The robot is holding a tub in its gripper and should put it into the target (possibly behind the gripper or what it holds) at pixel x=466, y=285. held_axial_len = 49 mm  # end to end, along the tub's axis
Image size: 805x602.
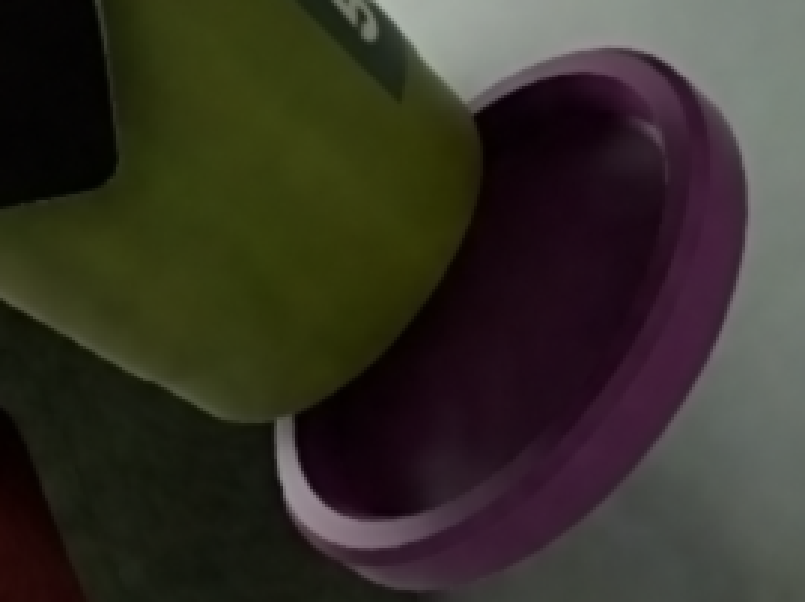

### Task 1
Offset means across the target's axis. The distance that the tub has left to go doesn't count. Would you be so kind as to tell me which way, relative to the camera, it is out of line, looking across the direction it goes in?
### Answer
Away from the camera
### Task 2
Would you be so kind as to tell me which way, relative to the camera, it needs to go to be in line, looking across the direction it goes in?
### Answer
Toward the camera
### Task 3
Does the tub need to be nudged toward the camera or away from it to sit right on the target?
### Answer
Toward it
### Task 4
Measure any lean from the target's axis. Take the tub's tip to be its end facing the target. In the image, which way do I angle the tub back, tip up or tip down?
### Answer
Tip up
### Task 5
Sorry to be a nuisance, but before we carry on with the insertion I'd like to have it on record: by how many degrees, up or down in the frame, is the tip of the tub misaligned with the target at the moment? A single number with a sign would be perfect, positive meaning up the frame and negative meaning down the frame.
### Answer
-3.4°
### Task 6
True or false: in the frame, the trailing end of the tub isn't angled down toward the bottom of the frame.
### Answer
True
